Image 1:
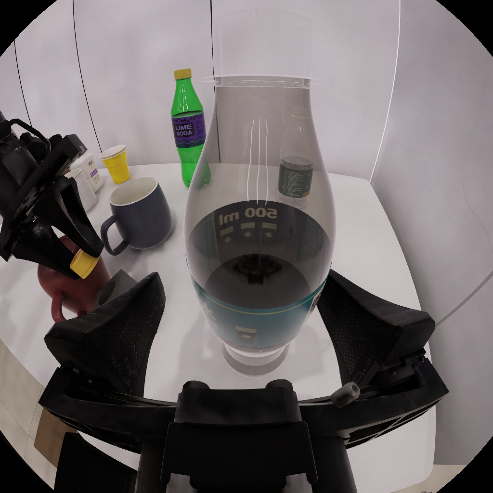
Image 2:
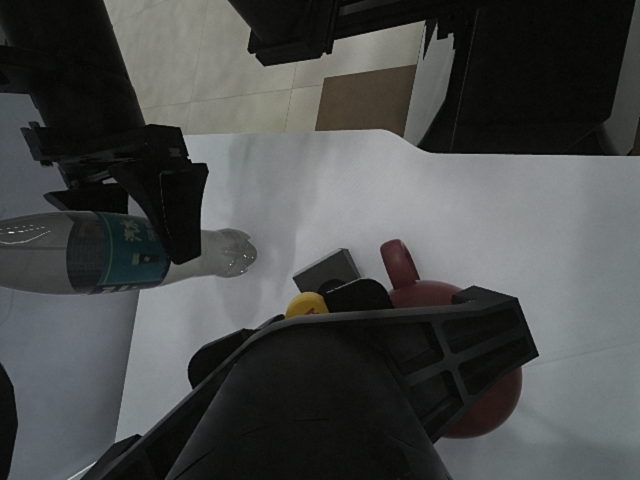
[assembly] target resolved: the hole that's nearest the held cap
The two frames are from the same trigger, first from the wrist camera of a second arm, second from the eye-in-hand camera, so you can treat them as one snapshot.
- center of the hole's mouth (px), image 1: [106, 292]
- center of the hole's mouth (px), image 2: [335, 297]
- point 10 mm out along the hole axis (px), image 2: [336, 301]
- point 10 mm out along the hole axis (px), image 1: [99, 287]
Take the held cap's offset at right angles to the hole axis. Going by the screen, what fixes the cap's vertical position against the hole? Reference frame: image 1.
Bring it lower
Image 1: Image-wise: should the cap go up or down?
Down
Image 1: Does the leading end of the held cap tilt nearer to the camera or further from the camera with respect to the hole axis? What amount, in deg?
further, 1°
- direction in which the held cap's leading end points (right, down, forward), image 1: [0.47, 0.62, 0.63]
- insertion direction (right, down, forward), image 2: [-0.03, -0.01, 1.00]
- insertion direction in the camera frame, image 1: [0.47, 0.65, 0.60]
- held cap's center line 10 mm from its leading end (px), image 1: [83, 259]
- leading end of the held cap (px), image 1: [91, 265]
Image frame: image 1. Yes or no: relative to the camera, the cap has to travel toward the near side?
No
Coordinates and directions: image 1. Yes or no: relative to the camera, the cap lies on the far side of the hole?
No
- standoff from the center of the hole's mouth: 35 mm
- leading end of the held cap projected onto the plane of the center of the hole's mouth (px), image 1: [117, 286]
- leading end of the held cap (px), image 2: [308, 313]
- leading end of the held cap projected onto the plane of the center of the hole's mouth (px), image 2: [309, 300]
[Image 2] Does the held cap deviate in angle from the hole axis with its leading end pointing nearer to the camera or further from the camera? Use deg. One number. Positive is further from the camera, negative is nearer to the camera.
+2
